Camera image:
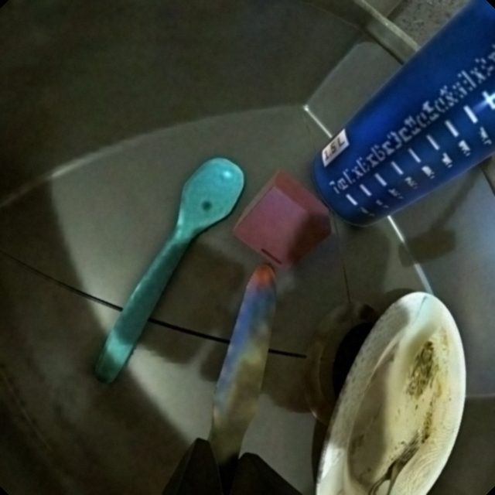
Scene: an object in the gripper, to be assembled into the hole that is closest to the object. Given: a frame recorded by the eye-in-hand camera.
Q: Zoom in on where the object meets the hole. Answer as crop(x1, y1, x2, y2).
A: crop(190, 220, 340, 370)
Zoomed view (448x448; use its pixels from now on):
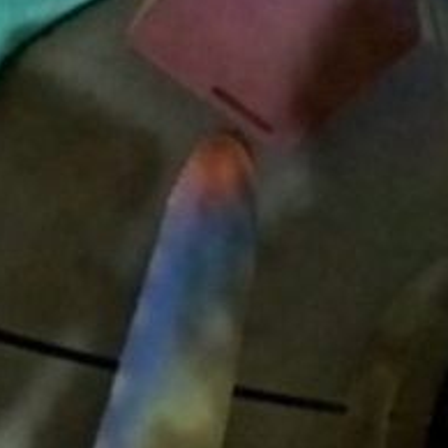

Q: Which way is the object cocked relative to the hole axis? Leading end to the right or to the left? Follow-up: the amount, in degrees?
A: 1° left

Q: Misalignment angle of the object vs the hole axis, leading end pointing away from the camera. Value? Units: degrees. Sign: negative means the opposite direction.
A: 0

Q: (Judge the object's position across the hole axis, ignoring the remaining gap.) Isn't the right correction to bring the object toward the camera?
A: No

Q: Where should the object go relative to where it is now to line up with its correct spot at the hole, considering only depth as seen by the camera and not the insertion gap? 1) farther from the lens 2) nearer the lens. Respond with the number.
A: 1

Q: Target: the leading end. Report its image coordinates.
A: (233, 139)

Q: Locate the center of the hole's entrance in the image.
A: (242, 110)

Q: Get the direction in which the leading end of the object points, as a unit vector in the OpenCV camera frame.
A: [0.21, -0.57, 0.79]

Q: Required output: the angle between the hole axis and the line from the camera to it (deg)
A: 38

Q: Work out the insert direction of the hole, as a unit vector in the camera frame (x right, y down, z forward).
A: [0.23, -0.57, 0.79]

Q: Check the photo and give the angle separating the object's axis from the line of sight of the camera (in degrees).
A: 40

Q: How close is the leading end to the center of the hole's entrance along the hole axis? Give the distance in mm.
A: 12.7 mm

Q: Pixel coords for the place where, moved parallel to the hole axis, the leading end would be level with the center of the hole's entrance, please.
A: (244, 99)
